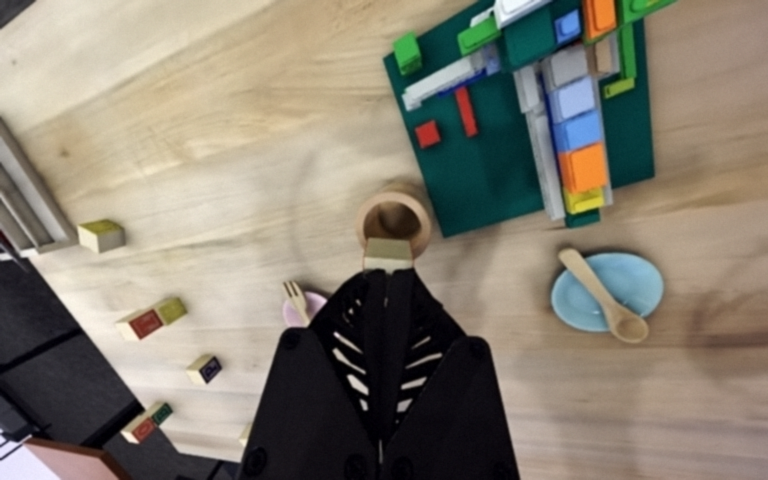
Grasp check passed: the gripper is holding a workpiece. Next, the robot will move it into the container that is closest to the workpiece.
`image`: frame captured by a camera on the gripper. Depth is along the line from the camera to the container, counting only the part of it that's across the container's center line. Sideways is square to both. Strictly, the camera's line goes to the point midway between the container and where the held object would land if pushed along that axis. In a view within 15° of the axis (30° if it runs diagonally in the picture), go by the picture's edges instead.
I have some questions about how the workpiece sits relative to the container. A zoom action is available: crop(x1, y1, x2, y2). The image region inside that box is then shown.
crop(290, 150, 450, 310)
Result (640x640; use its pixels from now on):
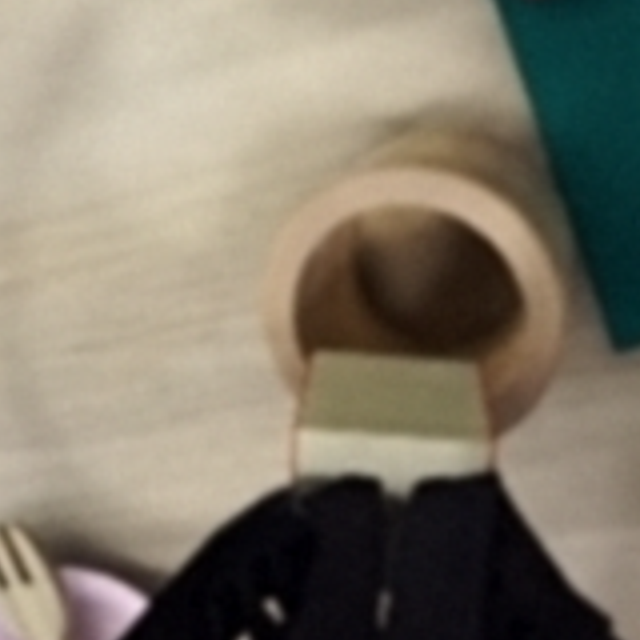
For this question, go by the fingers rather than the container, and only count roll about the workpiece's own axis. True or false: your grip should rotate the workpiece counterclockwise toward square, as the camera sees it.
True
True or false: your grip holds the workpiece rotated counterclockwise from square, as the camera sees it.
False
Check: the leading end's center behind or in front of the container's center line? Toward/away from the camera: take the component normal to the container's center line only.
Behind
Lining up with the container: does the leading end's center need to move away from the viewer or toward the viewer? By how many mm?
Toward, 14.9 mm
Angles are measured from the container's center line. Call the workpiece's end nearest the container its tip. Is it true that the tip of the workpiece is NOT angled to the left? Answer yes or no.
no
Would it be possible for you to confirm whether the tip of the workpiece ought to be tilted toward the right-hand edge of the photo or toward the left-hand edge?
It ought to be tilted toward the right-hand edge.
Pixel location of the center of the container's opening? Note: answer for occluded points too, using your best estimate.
(406, 322)
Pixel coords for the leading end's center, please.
(390, 428)
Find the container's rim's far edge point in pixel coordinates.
(358, 416)
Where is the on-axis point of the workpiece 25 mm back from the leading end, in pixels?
(387, 505)
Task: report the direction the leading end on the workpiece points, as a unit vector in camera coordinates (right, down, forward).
[0.03, -0.42, 0.91]
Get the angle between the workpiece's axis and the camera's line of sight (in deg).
28.9 degrees
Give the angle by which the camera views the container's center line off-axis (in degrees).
21.3 degrees
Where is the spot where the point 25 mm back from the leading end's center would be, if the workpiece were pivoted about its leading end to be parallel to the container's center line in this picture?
(358, 495)
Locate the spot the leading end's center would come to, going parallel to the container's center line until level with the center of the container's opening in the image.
(402, 401)
